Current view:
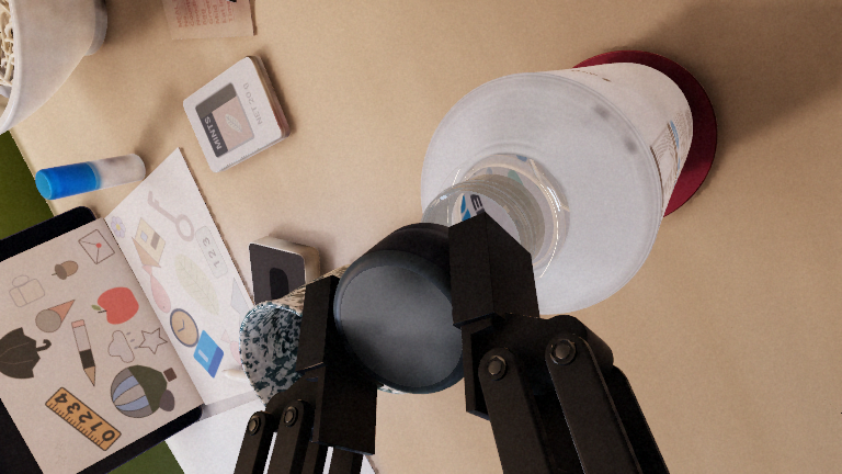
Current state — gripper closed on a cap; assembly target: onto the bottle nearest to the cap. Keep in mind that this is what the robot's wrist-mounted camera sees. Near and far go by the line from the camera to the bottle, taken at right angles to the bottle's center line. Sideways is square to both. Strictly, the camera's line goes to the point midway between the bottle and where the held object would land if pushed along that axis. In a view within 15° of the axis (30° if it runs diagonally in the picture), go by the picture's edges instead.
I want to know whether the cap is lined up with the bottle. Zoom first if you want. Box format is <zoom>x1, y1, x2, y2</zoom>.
<zoom>260, 100, 600, 440</zoom>
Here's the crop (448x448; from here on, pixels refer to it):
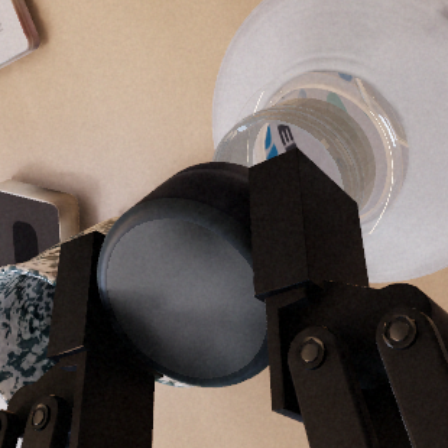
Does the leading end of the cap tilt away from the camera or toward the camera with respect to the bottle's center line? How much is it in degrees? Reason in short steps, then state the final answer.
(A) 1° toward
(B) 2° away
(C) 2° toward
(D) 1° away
If it were straight, the cap would be seen about 36° from end-on
It's seen about 34° from end-on
Its tail end leans 36 - 34 = 2° toward the camera, so its leading end points away from the camera
Answer: B
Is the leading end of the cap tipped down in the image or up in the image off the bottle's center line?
up
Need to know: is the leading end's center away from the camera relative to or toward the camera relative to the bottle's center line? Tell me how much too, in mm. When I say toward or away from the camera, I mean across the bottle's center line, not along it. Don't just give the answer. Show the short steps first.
Leading end at (229, 249), bottle at (274, 190)
Gap along the axis ≈ 5.1 mm
Pushed straight on, it lands at (243, 238)
Its miss has a component of 54.4 px away from the camera
Scale that way ≈ 5.07 px/mm
Offset = 54.4 / 5.07 = 10.7 mm
Answer: away, 10.7 mm
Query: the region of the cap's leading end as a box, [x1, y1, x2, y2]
[147, 160, 321, 332]
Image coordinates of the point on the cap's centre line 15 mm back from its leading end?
(191, 292)
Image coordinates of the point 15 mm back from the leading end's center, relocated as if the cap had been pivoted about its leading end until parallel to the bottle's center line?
(182, 288)
